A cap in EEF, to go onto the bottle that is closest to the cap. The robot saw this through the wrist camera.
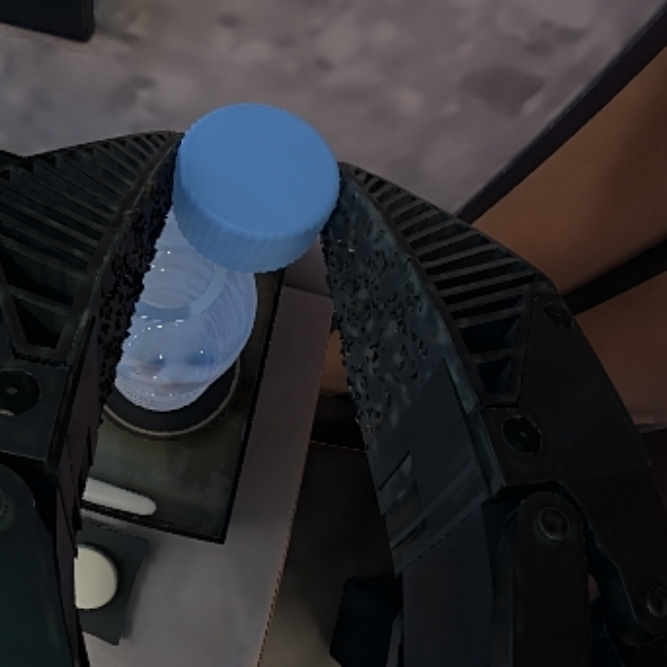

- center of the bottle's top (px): [169, 248]
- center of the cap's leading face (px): [247, 203]
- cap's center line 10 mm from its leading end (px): [257, 175]
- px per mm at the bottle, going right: 4.0
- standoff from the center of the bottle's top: 30.1 mm
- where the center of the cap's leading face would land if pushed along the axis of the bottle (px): [227, 257]
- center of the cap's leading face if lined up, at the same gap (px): [174, 192]
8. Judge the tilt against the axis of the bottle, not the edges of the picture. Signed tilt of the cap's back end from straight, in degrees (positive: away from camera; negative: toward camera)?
+5°
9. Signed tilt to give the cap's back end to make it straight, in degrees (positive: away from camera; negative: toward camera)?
-5°
